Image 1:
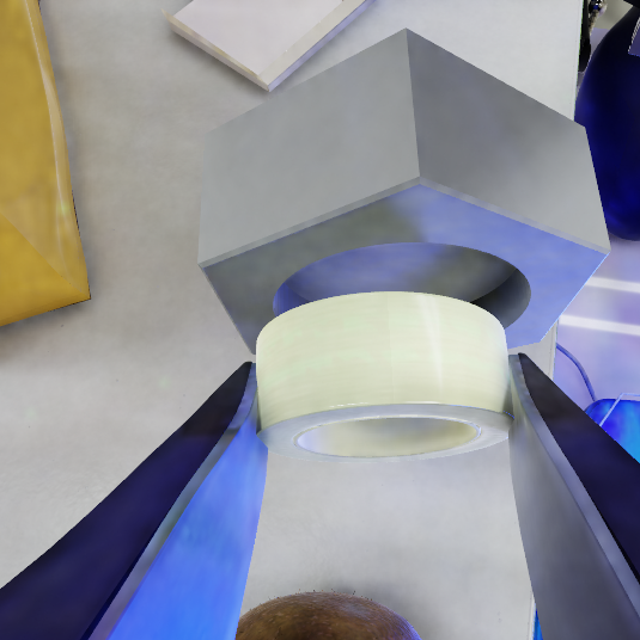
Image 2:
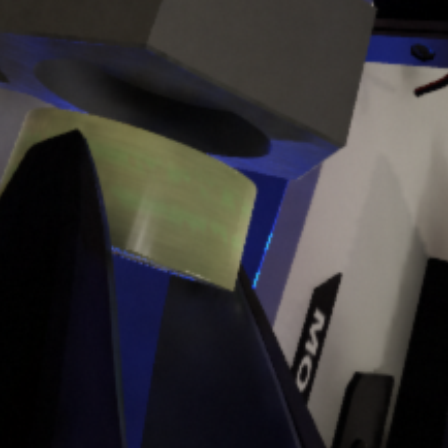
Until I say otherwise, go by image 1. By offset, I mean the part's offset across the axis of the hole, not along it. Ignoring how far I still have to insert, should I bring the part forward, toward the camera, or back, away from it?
I should bring it back.
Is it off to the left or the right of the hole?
left
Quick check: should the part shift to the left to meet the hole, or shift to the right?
It should shift to the right.
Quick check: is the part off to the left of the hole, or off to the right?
It's off to the left.
